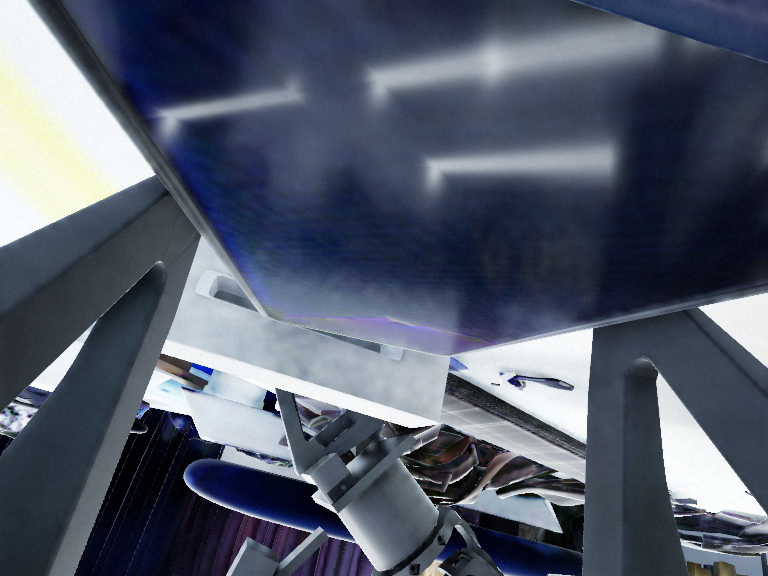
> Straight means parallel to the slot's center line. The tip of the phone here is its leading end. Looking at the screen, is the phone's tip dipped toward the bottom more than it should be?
No
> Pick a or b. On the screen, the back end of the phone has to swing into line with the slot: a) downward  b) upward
b
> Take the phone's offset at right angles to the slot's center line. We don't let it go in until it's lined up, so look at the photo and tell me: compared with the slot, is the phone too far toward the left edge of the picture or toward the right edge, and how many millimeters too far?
Toward the right edge, 20.2 mm
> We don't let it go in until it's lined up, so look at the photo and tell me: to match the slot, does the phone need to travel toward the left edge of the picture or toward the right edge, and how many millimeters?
Toward the left edge, 20.2 mm
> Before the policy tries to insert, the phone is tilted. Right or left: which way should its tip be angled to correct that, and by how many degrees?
Left, 10 degrees
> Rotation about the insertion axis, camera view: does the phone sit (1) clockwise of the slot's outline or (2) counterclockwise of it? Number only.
2
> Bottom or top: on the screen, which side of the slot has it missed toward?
bottom
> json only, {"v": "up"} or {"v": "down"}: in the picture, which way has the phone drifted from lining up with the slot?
{"v": "down"}
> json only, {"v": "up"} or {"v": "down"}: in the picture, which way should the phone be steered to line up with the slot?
{"v": "up"}
